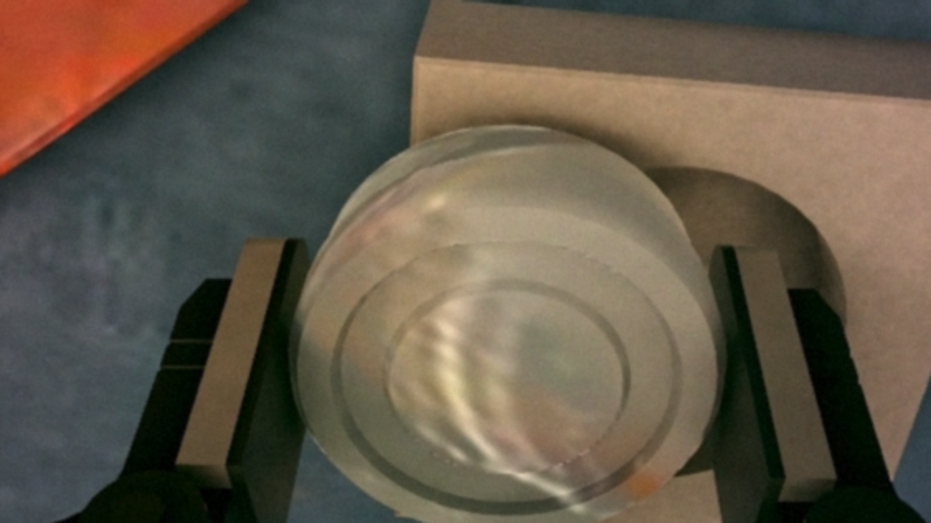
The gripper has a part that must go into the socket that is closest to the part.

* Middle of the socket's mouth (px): [659, 336]
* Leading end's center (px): [508, 290]
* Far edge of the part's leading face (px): [530, 427]
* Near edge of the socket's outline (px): [647, 167]
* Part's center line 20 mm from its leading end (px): [506, 380]
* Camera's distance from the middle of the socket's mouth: 14.9 cm
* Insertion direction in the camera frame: [0.03, -0.50, 0.87]
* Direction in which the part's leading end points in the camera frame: [0.03, -0.55, 0.83]
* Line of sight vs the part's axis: 33°
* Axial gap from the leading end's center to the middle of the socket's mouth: 4.8 mm
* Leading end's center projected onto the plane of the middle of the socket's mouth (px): [508, 273]

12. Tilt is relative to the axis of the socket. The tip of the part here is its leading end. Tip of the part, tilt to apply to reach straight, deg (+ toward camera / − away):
-4°

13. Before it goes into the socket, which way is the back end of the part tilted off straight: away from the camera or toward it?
The back end is tilted 4° away from the camera.

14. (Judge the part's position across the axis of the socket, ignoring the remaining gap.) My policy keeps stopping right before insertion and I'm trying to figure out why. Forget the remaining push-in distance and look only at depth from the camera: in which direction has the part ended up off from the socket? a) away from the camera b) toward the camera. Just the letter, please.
b

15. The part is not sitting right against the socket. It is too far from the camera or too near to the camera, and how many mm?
Too near to the camera, by 13.3 mm.

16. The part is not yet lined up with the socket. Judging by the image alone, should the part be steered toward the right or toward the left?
Toward the right

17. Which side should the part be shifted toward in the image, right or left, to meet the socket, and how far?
Right, 20.5 mm
